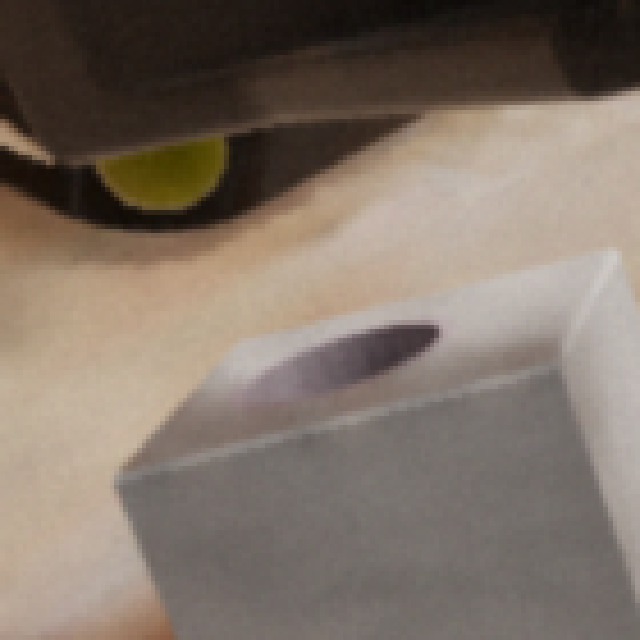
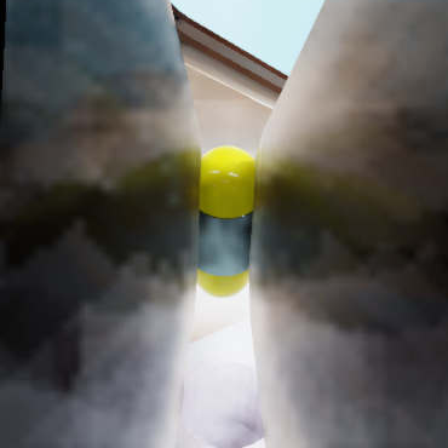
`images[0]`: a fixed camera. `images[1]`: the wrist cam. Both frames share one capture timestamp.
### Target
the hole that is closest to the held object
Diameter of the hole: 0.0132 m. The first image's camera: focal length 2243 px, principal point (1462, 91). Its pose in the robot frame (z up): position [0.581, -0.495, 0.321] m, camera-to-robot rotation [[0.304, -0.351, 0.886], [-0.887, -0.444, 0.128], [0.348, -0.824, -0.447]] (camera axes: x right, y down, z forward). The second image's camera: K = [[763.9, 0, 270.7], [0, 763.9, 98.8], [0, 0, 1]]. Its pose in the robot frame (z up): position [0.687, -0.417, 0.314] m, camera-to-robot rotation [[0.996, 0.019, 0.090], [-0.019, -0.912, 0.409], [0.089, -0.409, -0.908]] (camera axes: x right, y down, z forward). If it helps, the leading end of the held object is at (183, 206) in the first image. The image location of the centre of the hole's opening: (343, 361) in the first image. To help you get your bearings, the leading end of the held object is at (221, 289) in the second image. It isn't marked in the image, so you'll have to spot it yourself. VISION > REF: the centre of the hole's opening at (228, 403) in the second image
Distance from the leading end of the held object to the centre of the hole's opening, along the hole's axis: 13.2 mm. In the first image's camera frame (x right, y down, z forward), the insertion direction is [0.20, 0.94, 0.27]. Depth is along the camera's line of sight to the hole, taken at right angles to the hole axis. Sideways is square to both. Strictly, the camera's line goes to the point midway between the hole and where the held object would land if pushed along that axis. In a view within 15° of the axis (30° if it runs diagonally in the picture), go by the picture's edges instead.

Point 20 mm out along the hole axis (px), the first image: (246, 97)
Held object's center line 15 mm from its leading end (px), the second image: (226, 198)
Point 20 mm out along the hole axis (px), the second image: (239, 293)
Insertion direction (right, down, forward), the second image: [-0.09, 0.85, 0.52]
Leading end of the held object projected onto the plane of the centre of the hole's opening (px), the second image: (215, 357)
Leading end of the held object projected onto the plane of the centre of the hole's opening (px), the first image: (248, 376)
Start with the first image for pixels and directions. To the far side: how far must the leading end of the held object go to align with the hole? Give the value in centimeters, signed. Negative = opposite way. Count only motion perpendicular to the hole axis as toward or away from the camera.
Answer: -0.5
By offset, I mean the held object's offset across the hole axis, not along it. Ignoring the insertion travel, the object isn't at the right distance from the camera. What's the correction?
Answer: Bring it closer to the camera.
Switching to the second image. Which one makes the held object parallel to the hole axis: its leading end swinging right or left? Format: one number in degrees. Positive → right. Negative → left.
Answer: -1
